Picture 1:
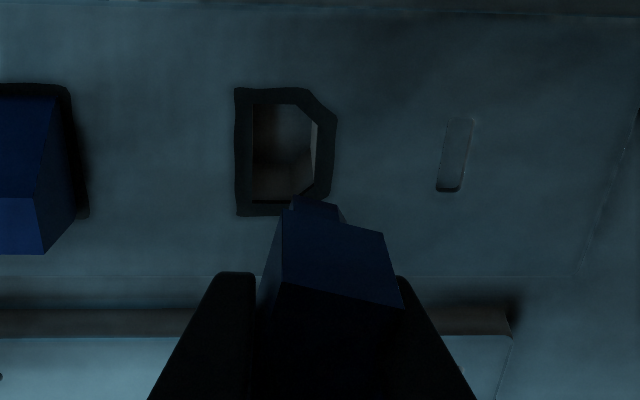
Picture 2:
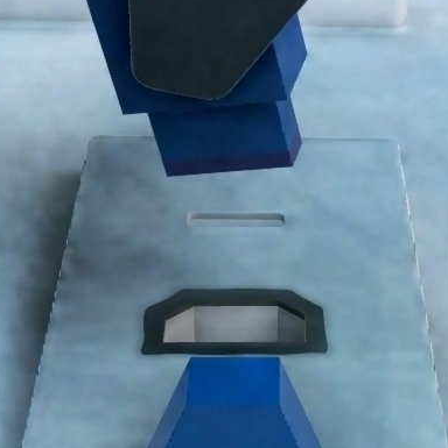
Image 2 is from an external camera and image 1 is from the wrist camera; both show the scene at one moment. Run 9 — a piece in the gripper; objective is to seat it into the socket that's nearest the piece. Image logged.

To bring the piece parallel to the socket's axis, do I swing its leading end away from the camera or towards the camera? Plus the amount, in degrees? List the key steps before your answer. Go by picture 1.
If it were straight, the piece would be seen about 42° from end-on
It's seen about 28° from end-on
Its tail end leans 42 - 28 = 14° towards the camera, so its leading end points away from the camera
Answer: Towards, 14°
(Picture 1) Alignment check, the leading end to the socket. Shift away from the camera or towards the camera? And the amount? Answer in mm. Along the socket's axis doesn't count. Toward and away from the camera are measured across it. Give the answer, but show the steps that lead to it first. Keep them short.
Picture 1: leading end at x=305, y=258, socket at x=284, y=156
Picture 2: leading end at x=236, y=155, socket at x=235, y=320
Let g be the gap along the axis, d the offset away from picture 1's camera, and s the offset to the right in picture 1
s ≈ 2.1 mm
In picture 1 it looks 13.2 mm out along the axis: 0.55 g + 0.83 d - 0.01 s = 13.2
In picture 2 it looks 20.9 mm out along the axis: 0.83 g + 0.04 d + 0.55 s = 20.9
Solving: g = 23.8 mm, d = 0.2 mm
Answer: Towards, 0.2 mm
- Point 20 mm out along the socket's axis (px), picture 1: x=288, y=239
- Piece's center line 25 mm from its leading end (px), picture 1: x=311, y=377
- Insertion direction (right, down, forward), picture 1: [-0.06, -0.60, 0.80]
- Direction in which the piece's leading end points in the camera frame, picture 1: [-0.05, -0.39, 0.92]
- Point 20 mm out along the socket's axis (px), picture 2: x=236, y=189
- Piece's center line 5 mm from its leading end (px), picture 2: x=227, y=121
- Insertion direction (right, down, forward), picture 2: [-0.07, 0.89, 0.46]
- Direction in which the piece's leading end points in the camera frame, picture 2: [0.17, 0.85, 0.50]
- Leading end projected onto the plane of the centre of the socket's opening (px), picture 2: x=236, y=311
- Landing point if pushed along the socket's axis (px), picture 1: x=297, y=157
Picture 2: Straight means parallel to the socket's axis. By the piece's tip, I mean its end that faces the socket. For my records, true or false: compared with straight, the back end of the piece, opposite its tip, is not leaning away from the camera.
True
